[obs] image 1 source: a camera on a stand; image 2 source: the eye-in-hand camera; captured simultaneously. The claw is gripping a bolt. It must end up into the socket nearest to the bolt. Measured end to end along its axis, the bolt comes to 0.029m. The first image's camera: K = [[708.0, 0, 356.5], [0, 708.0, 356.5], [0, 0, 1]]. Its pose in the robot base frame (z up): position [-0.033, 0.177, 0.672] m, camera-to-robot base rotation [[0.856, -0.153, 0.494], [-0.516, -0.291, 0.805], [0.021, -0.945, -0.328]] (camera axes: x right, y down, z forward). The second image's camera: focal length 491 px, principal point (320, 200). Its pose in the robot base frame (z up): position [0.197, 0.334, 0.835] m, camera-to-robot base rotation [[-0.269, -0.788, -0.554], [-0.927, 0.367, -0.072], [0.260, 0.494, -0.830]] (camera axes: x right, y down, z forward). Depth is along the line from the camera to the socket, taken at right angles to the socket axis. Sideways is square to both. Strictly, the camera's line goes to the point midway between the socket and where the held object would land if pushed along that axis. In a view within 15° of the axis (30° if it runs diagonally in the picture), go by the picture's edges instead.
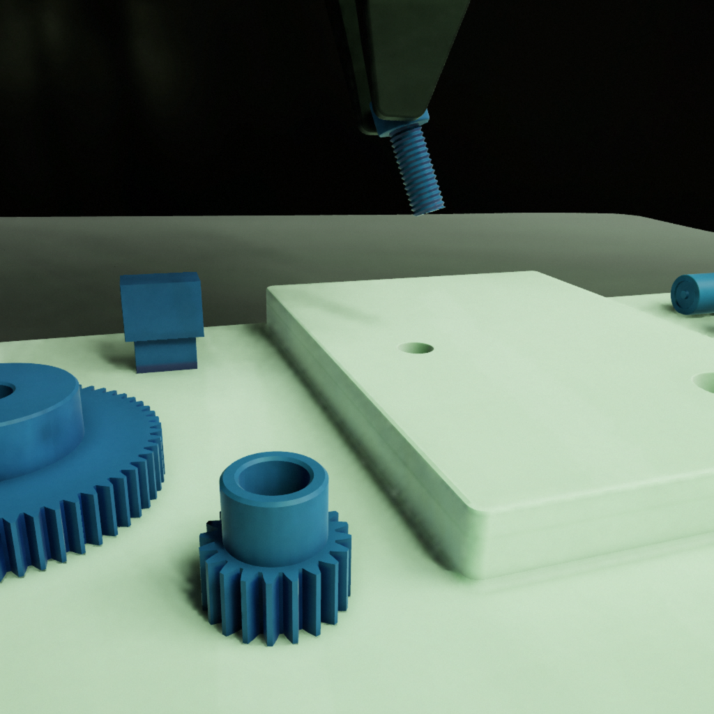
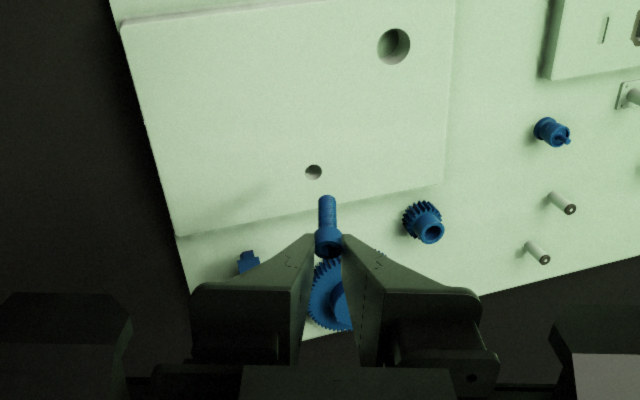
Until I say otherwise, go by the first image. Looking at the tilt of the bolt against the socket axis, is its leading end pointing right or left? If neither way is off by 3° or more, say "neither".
Right
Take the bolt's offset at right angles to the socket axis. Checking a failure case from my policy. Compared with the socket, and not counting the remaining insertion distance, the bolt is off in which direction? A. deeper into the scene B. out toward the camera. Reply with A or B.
A
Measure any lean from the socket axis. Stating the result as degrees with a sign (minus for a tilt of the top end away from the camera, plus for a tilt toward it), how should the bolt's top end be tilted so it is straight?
+8°
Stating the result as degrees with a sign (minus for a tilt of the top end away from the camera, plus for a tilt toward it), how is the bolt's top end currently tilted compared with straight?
-8°
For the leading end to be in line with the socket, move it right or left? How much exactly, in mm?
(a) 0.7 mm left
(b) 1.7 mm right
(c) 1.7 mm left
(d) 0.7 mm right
c
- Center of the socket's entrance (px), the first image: (415, 347)
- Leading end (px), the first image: (429, 212)
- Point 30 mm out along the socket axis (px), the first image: (421, 228)
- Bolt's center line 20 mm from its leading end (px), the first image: (405, 130)
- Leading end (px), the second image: (327, 200)
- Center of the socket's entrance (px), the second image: (313, 172)
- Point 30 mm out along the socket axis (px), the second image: (329, 201)
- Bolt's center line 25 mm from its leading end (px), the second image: (328, 243)
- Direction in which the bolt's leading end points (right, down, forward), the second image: [-0.01, -0.72, 0.69]
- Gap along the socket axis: 33.5 mm
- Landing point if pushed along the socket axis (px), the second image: (309, 168)
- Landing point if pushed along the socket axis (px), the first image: (422, 344)
